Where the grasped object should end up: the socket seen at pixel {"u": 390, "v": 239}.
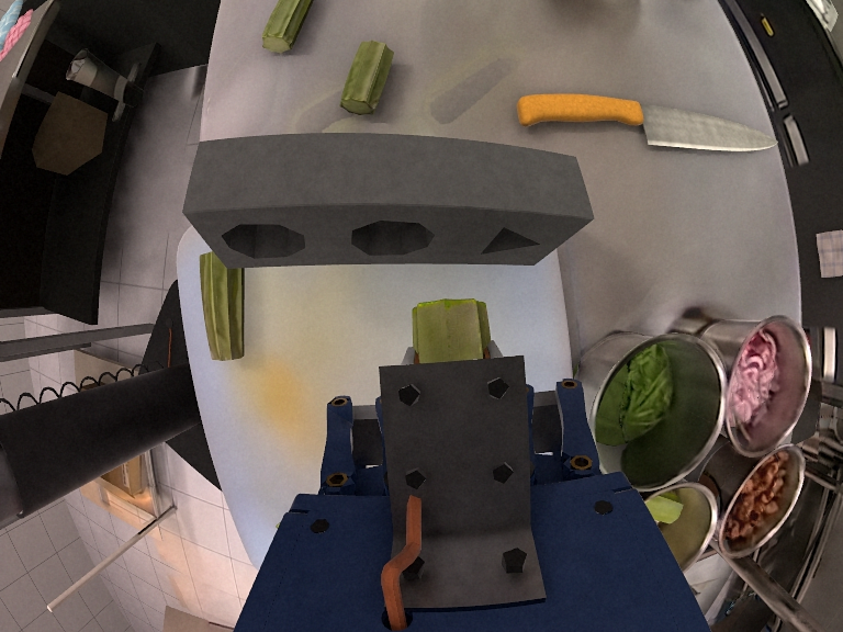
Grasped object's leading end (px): [447, 304]
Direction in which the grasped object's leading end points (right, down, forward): [-0.07, -0.99, 0.13]
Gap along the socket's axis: 36 mm
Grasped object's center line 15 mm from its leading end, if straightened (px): [449, 333]
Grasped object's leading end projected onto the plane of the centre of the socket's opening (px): [440, 240]
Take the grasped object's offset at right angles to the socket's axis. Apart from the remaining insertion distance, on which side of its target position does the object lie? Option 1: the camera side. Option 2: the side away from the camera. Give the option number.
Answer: 2
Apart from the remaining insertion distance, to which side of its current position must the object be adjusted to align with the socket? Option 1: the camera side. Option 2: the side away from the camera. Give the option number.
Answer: 1
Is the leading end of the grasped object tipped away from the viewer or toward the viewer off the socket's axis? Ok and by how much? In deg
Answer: 5.2 deg toward
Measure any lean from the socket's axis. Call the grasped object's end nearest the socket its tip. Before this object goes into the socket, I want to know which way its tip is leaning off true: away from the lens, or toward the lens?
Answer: Toward the lens
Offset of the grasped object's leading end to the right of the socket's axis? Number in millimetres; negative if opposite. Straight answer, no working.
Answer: 27
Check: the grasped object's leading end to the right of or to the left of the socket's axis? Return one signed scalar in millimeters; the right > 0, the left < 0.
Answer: 27
